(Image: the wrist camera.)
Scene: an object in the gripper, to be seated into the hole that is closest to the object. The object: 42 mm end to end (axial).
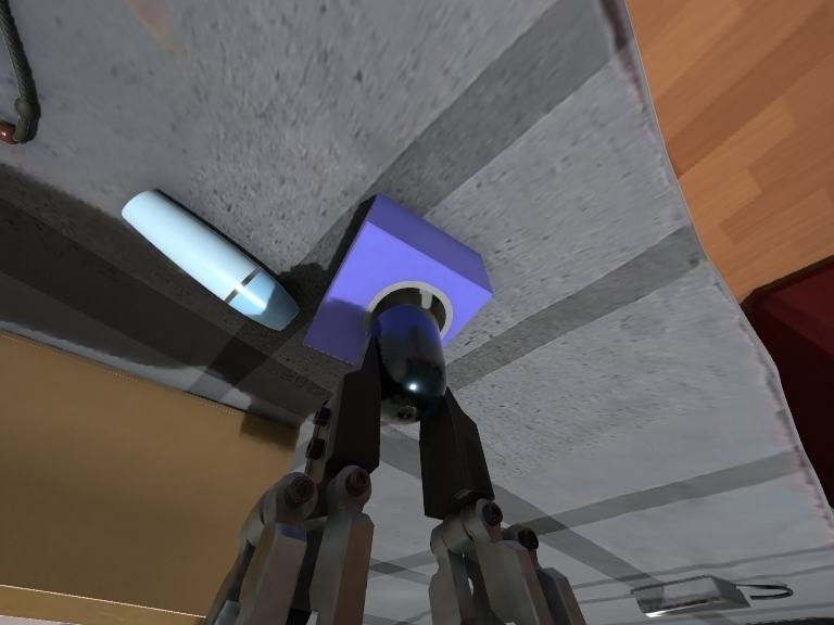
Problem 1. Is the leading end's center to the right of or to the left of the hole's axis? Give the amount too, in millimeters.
left, 1.8 mm
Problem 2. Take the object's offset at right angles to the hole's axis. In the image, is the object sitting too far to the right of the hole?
No
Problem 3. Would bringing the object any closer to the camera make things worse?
No
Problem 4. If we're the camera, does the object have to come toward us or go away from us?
toward us
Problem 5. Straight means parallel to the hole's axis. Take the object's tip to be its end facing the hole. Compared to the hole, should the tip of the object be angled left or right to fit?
Right.
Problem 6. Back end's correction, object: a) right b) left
b
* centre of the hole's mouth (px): [407, 322]
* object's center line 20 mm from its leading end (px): [404, 367]
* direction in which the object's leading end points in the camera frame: [-0.08, -0.61, 0.79]
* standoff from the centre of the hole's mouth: 7.8 mm
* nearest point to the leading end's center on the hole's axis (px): [406, 332]
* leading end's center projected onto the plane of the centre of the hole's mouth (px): [403, 324]
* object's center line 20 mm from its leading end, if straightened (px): [399, 366]
